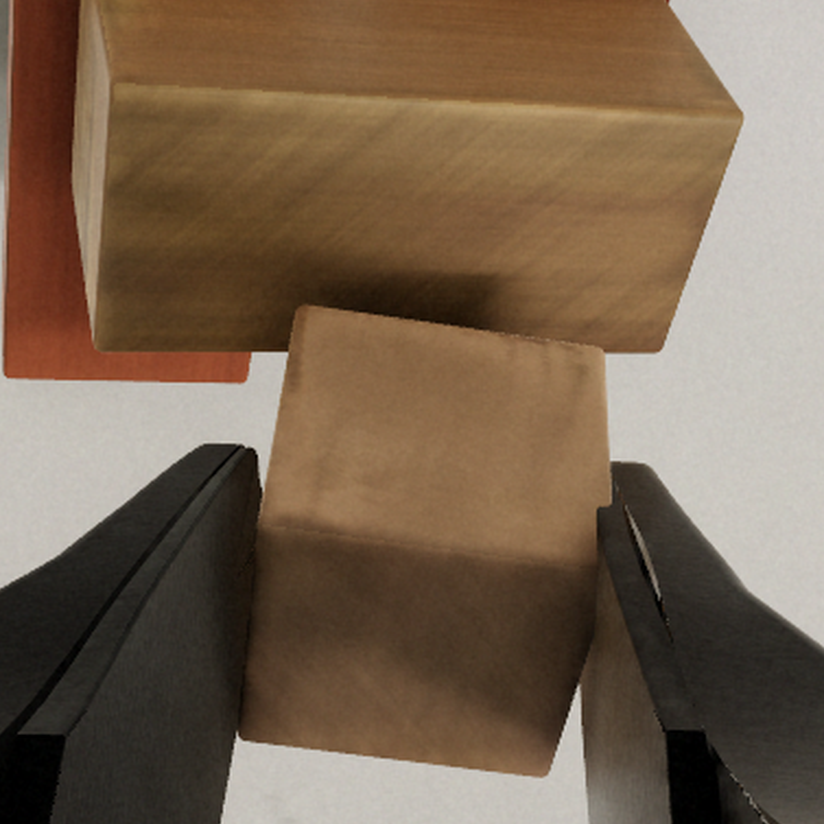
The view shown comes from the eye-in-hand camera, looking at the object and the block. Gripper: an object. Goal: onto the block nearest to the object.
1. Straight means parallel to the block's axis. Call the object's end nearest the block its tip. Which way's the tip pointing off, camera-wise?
Away from the camera.

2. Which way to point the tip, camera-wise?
Toward the camera.

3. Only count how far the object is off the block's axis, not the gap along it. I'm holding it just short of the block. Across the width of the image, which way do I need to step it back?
To the right.

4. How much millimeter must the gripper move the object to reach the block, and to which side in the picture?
5.4 mm to the right

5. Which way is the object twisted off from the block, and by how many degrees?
Counterclockwise, 2.8°

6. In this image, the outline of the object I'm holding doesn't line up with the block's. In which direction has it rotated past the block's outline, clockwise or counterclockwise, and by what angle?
Counterclockwise, 2.8°.

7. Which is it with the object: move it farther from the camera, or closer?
Move it closer to the camera, 18.4 mm.

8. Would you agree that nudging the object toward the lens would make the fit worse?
No

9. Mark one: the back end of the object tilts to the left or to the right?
left

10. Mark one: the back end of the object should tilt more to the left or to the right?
right

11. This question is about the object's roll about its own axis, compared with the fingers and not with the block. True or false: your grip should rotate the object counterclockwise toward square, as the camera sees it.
True

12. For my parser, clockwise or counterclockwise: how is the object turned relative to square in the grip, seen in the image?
clockwise
